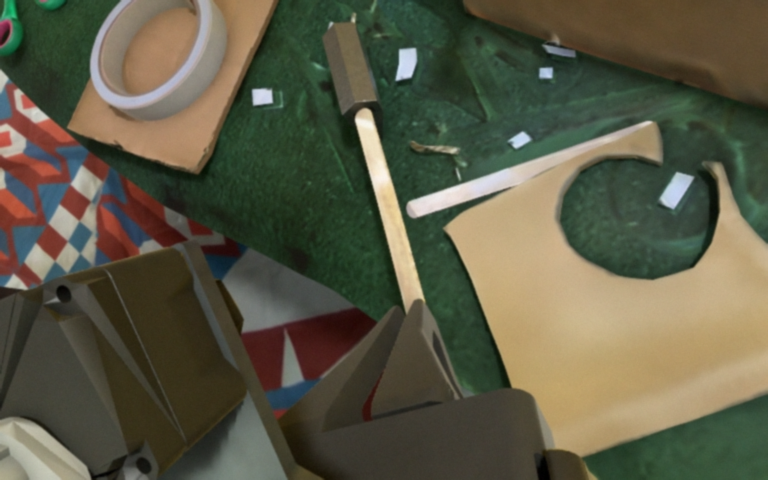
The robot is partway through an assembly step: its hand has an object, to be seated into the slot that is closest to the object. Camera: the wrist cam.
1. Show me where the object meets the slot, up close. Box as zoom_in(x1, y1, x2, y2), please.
zoom_in(310, 70, 410, 170)
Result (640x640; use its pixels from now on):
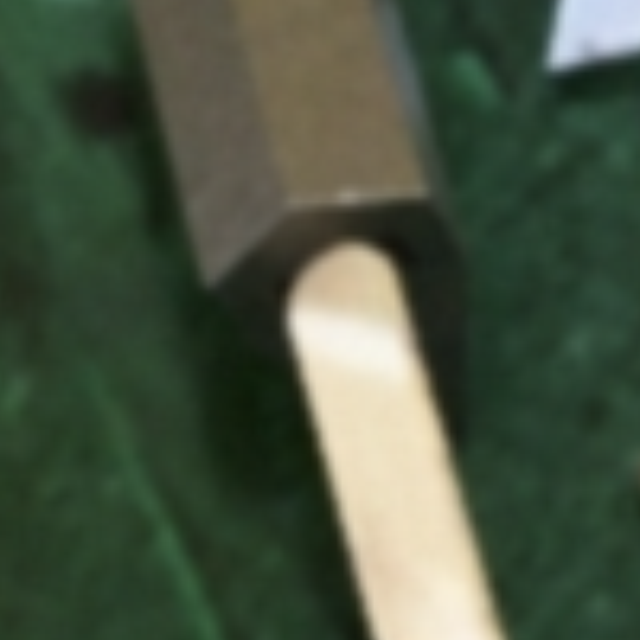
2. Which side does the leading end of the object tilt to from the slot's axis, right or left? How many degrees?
0°
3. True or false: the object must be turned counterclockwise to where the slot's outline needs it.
False
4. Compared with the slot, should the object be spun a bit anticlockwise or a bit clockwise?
clockwise
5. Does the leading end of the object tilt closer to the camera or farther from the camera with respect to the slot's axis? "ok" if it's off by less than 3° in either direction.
ok
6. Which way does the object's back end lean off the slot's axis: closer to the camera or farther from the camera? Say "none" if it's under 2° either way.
none
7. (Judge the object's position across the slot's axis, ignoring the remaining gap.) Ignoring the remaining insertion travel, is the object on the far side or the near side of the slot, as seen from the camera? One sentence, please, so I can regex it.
It is on the near side.
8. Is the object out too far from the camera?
No
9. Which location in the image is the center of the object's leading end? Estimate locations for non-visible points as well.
(330, 260)
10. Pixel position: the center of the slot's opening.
(339, 277)
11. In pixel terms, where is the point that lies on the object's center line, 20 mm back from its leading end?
(390, 483)
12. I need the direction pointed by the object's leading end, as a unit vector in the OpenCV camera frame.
[-0.24, -0.91, 0.33]
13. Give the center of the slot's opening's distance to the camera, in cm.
24.0 cm
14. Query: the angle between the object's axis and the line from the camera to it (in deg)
55
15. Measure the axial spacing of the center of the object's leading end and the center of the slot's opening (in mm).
2.2
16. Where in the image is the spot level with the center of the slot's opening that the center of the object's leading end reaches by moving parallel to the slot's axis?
(324, 236)
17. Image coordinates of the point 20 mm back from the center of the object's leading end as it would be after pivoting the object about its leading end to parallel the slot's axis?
(392, 484)
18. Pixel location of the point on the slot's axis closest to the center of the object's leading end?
(346, 300)
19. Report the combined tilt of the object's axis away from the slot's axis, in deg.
1
